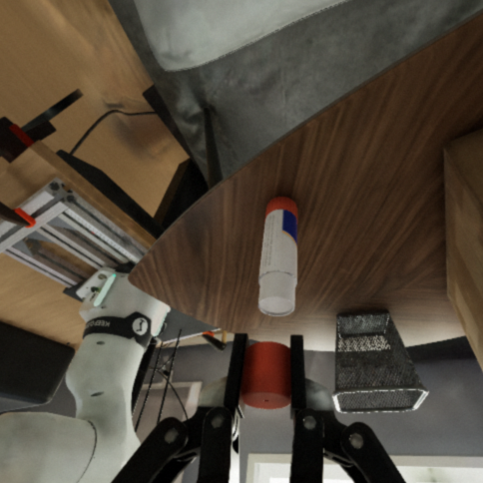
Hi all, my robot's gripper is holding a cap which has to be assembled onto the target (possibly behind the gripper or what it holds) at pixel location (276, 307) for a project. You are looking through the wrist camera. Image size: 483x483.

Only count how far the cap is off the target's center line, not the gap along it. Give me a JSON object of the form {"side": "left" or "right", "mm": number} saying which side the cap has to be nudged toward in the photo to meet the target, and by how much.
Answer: {"side": "right", "mm": 2.4}
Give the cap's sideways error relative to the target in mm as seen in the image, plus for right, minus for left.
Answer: -2.4 mm
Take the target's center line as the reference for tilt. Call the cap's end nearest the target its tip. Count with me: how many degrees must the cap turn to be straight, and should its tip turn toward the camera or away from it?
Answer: 7 degrees, toward the camera.
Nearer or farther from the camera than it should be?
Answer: farther
